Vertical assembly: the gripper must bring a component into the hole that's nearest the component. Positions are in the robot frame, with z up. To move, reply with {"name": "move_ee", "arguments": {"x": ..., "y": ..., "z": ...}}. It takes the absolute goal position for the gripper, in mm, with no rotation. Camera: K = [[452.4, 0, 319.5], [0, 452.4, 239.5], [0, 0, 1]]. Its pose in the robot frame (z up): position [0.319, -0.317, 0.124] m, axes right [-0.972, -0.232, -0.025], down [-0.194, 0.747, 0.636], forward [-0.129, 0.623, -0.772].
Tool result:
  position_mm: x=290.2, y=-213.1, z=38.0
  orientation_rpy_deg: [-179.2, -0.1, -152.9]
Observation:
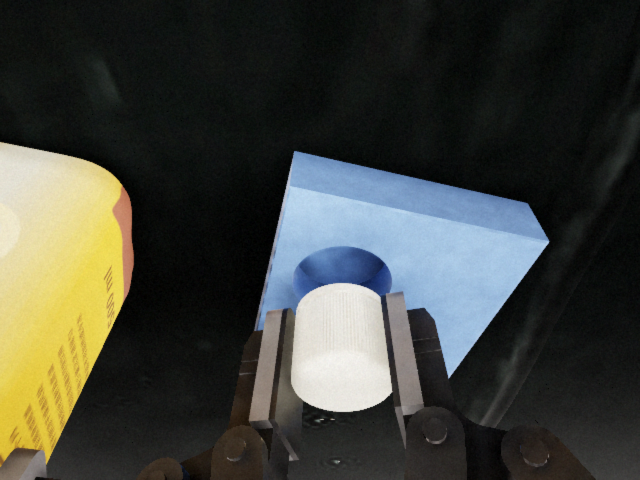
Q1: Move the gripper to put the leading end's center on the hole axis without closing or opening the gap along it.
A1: {"name": "move_ee", "arguments": {"x": 291.6, "y": -218.7, "z": 38.0}}
